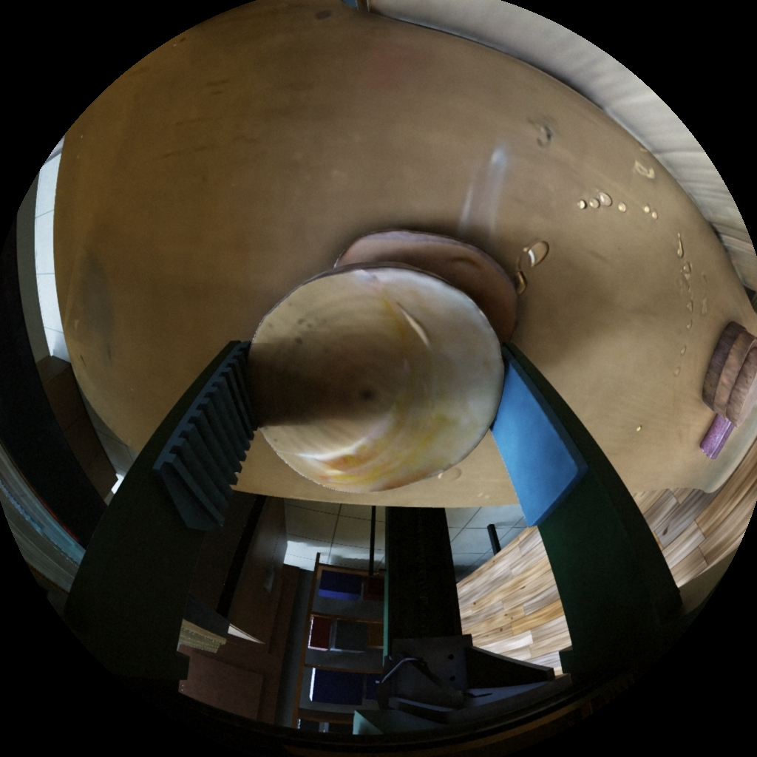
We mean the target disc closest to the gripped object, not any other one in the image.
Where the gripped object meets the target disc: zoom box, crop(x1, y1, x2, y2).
crop(200, 120, 620, 540)
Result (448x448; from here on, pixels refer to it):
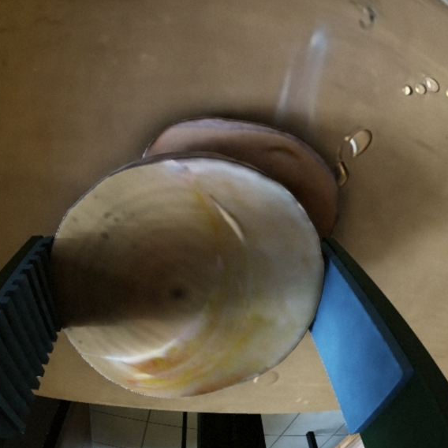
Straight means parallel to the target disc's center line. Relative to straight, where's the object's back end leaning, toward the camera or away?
It's leaning toward the camera.
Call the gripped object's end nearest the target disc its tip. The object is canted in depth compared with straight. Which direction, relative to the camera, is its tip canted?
Away from the camera
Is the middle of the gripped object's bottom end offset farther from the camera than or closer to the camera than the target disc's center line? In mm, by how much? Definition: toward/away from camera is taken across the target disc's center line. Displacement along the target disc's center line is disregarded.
13.8 mm farther
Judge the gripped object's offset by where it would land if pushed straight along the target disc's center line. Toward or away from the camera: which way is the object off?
Away from the camera
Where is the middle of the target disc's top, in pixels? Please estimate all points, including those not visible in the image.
(242, 204)
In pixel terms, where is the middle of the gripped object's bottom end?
(186, 271)
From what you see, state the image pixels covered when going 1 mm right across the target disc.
3.0
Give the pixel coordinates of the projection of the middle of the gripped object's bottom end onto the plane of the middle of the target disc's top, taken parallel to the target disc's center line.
(188, 251)
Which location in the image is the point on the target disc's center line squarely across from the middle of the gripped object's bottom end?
(249, 217)
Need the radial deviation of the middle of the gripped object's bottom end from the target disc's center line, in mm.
24.8
